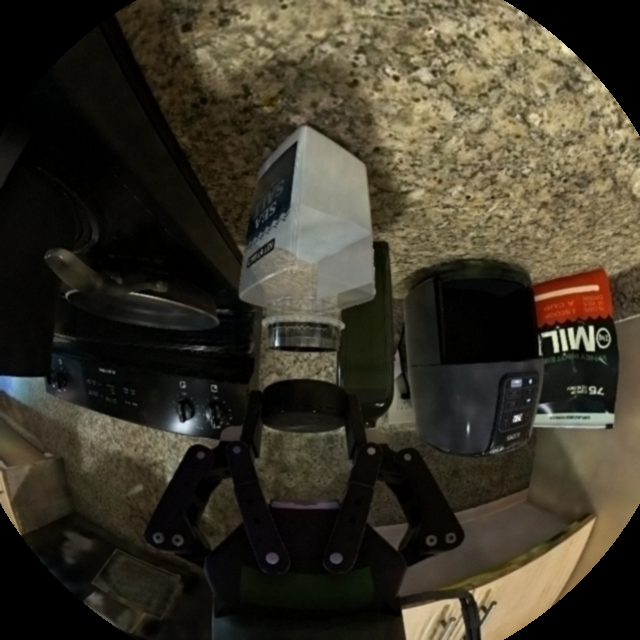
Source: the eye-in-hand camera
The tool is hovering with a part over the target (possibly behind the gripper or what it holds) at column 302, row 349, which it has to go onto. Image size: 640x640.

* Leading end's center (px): [304, 396]
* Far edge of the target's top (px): [302, 352]
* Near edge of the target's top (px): [302, 346]
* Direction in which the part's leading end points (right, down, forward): [-0.01, -0.79, 0.62]
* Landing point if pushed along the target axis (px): [305, 349]
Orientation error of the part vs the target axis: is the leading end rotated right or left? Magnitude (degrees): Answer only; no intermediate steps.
0 deg
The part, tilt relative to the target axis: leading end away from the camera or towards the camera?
Away
